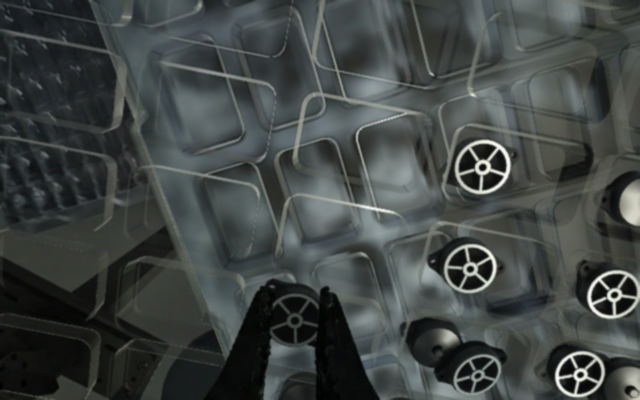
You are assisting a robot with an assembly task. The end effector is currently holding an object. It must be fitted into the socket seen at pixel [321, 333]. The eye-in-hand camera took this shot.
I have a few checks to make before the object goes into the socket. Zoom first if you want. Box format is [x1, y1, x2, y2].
[100, 80, 420, 400]
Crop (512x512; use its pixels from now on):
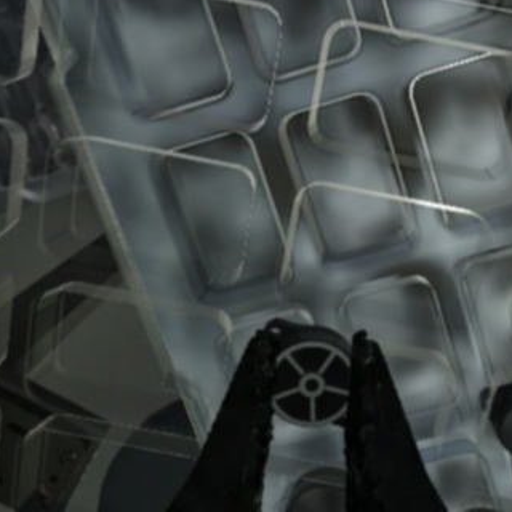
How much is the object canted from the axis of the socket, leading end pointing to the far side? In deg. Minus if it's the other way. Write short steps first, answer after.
Leading end at (311, 370)
10 mm back along its center line: (312, 393)
If it were straight, that would be at (306, 394)
The difference has a component of 1.9 px to the near side
At about 4.92 px/mm, that's 1.9 / 4.92 = 0.4 mm
Its tail end leans asin(0.4 / 10) = 2° that way, so its leading end points to the far side
Final answer: 2
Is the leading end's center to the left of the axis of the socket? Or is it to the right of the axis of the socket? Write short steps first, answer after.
Leading end at (311, 370), socket at (354, 405)
Gap along the axis ≈ 8.7 mm
Pushed straight in, it lands at (314, 351)
Its miss has a component of 45.3 px left
Scale that way ≈ 4.67 px/mm
Offset = 45.3 / 4.67 = 9.7 mm
Final answer: Left
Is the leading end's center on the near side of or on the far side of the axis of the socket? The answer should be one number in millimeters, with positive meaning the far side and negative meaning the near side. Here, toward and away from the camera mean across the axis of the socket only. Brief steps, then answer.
Leading end at (311, 370), socket at (354, 405)
Gap along the axis ≈ 8.7 mm
Pushed straight in, it lands at (314, 351)
Its miss has a component of 49.5 px to the near side
Scale that way ≈ 4.31 px/mm
Offset = 49.5 / 4.31 = 11.5 mm
Final answer: -11.5
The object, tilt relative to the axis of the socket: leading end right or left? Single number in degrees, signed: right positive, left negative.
-6
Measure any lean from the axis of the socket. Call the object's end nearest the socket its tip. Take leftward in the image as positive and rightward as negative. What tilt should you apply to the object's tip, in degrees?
-6°
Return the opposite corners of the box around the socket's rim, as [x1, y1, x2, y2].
[248, 330, 463, 477]
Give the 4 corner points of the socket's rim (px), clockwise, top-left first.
(268, 330), (463, 368), (436, 477), (248, 442)
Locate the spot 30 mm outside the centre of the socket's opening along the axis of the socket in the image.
(350, 492)
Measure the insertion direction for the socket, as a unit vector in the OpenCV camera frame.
[0.03, -0.21, 0.98]
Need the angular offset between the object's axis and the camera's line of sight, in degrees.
25°
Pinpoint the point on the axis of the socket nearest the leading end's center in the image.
(353, 427)
